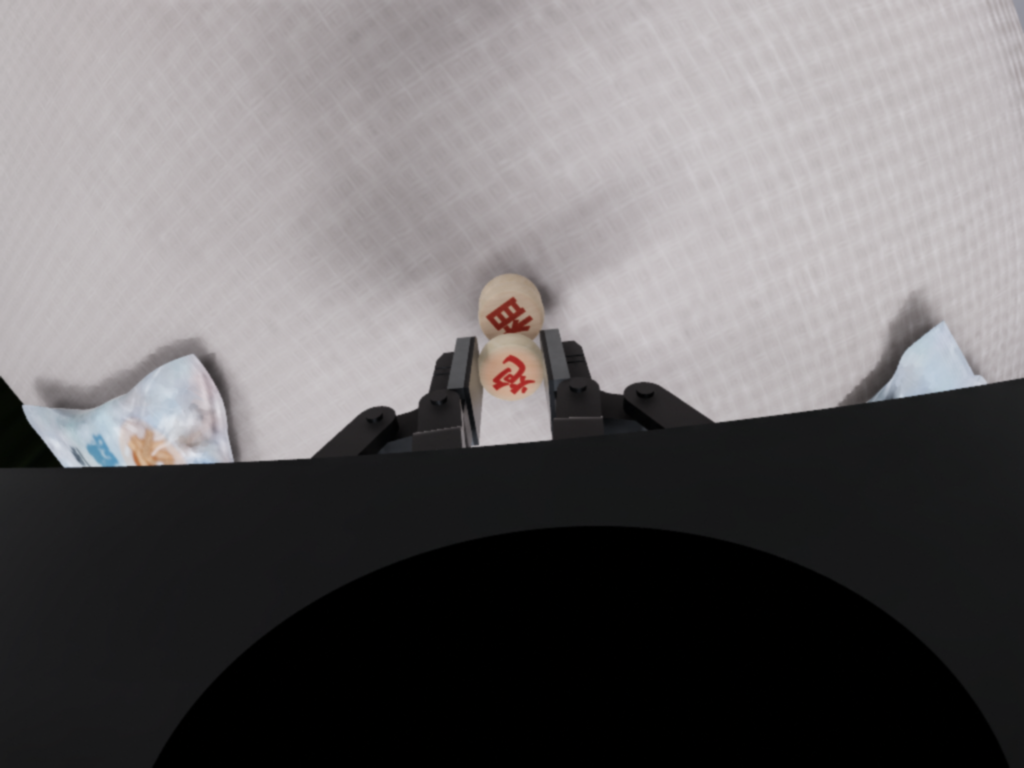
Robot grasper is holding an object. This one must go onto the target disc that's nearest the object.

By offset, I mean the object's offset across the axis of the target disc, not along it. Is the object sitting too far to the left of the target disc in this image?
No
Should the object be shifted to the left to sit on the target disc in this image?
Yes
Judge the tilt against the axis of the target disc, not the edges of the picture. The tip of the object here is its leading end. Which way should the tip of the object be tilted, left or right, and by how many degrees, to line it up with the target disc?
Right, 3.5 degrees
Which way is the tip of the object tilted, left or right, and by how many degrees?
Left, 3.5 degrees
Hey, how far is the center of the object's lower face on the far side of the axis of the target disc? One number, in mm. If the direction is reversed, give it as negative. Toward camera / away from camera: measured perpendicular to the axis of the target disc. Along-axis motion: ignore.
14.3
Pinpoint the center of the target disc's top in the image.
[510, 321]
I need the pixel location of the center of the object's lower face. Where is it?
[511, 360]
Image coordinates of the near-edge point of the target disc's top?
[513, 291]
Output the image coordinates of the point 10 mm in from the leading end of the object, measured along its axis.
[511, 373]
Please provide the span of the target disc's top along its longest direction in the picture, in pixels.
63 px
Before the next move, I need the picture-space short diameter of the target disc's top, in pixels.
57 px
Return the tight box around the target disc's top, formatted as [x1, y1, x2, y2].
[479, 291, 542, 349]
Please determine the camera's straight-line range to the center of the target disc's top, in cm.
18.9 cm
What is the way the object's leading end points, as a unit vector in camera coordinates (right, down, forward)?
[-0.02, -0.53, 0.85]
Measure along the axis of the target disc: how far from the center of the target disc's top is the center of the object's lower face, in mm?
3.2 mm
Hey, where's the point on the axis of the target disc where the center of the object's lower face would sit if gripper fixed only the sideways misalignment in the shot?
[510, 324]
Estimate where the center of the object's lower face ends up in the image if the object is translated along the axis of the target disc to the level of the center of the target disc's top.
[511, 355]
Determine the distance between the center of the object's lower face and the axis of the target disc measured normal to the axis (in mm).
14.4 mm
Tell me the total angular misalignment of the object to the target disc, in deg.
3.5°
